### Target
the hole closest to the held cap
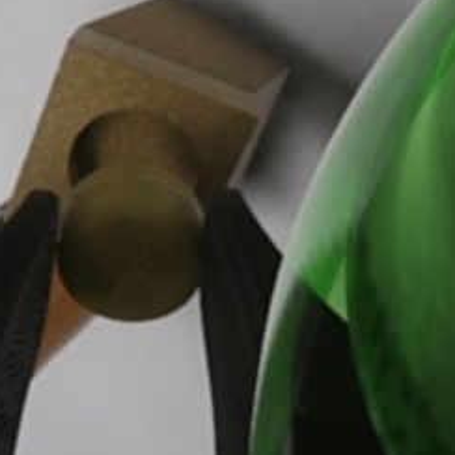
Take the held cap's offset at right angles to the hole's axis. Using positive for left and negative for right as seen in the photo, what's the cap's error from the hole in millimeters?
-2.2 mm

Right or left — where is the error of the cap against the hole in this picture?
Right

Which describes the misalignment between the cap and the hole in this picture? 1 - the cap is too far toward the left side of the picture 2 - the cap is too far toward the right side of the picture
2

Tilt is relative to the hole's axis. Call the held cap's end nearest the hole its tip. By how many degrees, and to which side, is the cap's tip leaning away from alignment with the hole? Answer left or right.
4 degrees, left

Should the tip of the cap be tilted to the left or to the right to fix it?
The tip should be tilted to the right.

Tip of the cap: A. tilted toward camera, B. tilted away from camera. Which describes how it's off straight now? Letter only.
A

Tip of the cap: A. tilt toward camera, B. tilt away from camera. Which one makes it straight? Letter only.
B
